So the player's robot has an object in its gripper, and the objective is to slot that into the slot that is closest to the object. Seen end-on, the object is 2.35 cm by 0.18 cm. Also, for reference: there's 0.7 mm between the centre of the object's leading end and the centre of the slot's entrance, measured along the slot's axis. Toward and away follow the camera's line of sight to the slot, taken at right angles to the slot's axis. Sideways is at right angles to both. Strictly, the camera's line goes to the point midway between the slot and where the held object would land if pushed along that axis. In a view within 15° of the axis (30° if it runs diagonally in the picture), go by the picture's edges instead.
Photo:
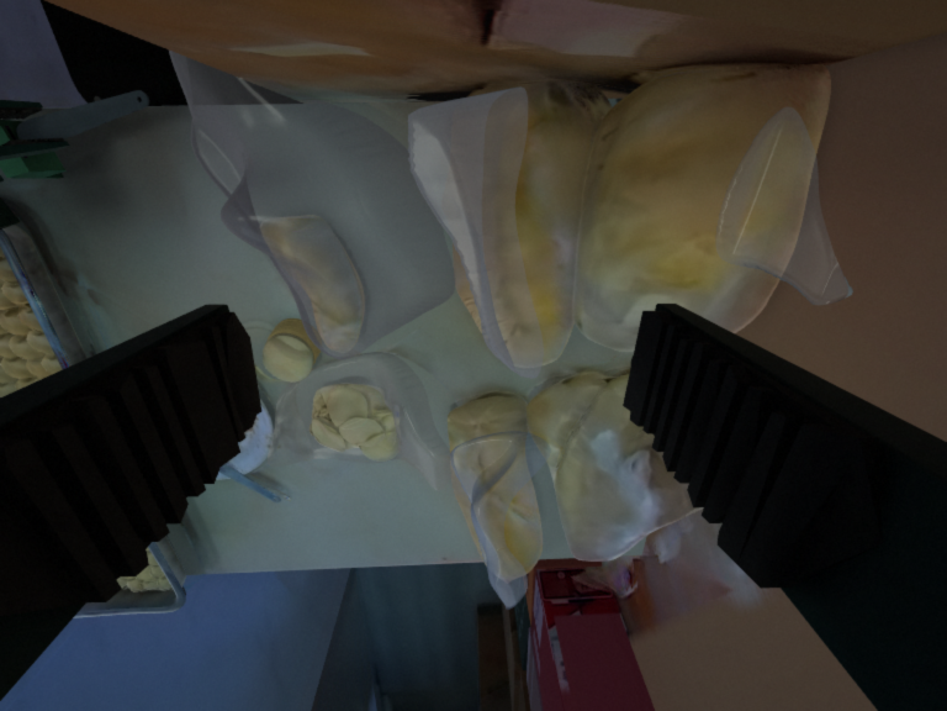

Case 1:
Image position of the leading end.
(20, 138)

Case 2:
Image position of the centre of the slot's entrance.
(16, 142)

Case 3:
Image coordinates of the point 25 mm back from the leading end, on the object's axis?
(37, 133)

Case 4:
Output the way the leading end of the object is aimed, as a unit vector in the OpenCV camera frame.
[-0.97, 0.10, 0.22]

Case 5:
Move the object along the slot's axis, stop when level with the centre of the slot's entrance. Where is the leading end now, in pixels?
(19, 138)

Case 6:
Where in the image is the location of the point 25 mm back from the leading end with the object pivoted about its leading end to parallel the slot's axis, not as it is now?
(37, 133)

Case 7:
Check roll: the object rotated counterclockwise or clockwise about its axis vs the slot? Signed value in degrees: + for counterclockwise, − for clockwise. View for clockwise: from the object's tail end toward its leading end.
-1

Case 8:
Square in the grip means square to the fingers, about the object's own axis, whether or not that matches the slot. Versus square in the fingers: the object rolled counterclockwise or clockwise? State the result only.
clockwise

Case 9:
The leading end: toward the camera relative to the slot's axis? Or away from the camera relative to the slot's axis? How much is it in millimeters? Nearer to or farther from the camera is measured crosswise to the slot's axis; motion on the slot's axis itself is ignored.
away, 5.4 mm

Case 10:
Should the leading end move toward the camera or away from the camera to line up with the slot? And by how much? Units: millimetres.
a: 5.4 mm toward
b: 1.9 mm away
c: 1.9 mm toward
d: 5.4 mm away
a

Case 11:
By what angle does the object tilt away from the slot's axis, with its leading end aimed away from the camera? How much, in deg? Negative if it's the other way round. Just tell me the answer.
-1

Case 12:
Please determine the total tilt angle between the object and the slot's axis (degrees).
1°
